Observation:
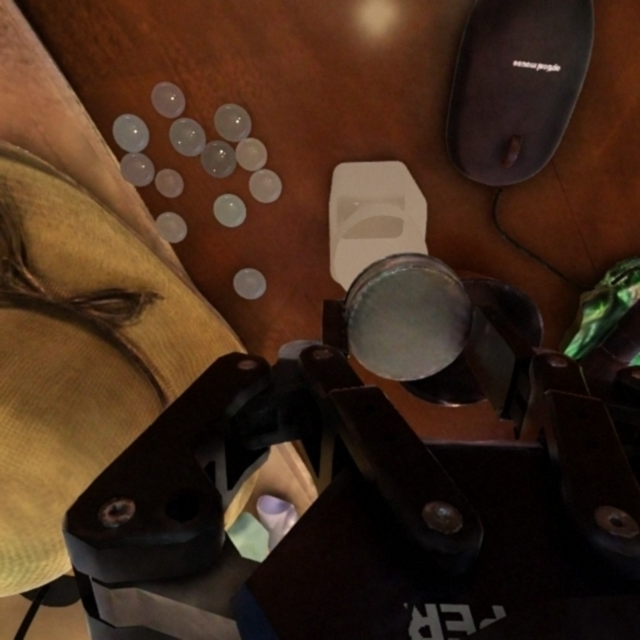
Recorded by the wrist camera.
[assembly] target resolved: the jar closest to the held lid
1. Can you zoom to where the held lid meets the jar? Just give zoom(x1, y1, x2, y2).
zoom(250, 160, 520, 430)
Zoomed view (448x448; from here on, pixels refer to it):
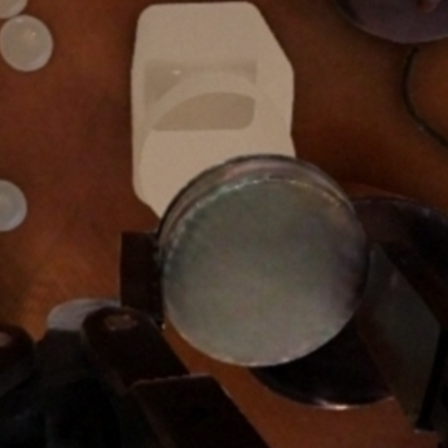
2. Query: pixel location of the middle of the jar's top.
(216, 168)
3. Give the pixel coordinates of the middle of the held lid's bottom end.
(254, 253)
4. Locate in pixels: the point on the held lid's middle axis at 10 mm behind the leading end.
(263, 273)
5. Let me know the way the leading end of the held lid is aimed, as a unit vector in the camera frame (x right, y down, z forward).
[-0.01, -0.43, 0.90]
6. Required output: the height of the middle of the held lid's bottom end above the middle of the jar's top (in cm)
3.2
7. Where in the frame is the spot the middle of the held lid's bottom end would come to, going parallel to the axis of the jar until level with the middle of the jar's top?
(240, 192)
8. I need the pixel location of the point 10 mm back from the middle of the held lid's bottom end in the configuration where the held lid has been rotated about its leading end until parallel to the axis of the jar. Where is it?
(260, 276)
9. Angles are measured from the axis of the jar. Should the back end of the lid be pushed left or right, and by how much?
Left, 4°
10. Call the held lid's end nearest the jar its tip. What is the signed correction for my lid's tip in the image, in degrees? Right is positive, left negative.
4°
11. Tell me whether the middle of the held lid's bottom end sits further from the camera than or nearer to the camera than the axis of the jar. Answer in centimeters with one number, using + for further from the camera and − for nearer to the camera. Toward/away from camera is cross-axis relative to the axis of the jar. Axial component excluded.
0.8
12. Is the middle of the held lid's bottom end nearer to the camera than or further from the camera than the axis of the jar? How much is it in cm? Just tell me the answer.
0.8 cm further
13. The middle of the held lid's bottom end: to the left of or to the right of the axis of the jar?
right
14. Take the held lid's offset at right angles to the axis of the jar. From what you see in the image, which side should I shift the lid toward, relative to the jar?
The left
